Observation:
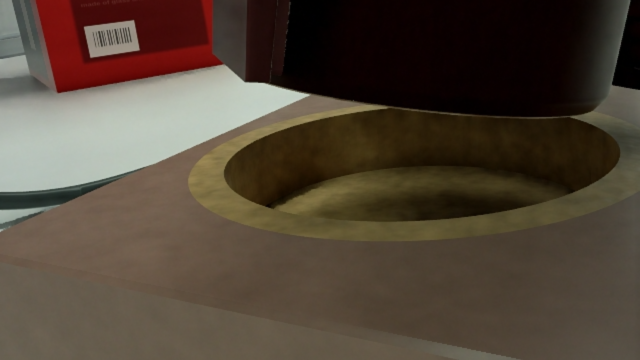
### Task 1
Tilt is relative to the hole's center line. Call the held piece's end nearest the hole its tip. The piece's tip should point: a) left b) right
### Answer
b
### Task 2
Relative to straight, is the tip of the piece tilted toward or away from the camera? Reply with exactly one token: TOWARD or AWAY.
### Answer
TOWARD
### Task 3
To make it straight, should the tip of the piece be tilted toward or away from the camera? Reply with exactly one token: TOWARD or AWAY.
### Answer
AWAY
